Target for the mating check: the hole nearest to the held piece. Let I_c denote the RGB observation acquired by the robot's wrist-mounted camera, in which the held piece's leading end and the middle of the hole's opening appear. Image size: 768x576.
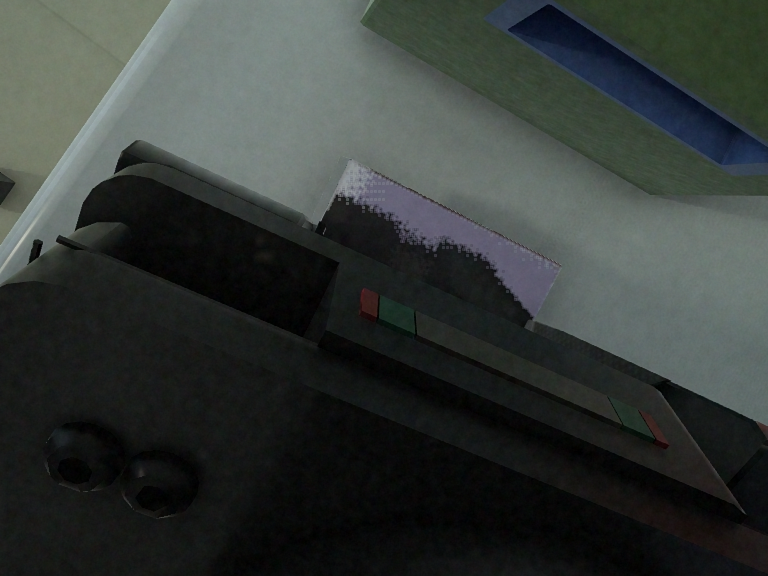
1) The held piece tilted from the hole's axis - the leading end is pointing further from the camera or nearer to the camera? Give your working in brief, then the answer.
If it were straight, the held piece would be seen about 83° from end-on
It's seen about 89° from end-on
Its tail end leans 89 - 83 = 6° further from the camera, so its leading end points nearer to the camera
=> nearer

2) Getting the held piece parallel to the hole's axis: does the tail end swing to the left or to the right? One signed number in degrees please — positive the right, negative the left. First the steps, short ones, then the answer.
Leading end at x=452, y=210
10 mm back along its center line: x=434, y=247
If it were straight, that would be at x=434, y=247
The difference has a component of 0.9 px to the left
At about 4.06 px/mm, that's 0.9 / 4.06 = 0.2 mm
Its tail end leans asin(0.2 / 10) = 1° that way, so its leading end points to the right
=> +1

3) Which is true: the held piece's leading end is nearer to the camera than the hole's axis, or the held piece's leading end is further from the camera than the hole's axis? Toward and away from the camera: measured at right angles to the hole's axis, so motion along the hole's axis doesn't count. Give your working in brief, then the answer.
Leading end at x=452, y=210, hole at x=646, y=94
Gap along the axis ≈ 36.2 mm
Pushed straight in, it lands at x=518, y=75
Its miss has a component of 32.0 px further from the camera
Scale that way ≈ 1.72 px/mm
Offset = 32.0 / 1.72 = 18.6 mm
=> further
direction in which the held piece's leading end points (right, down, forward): [0.44, -0.89, -0.14]
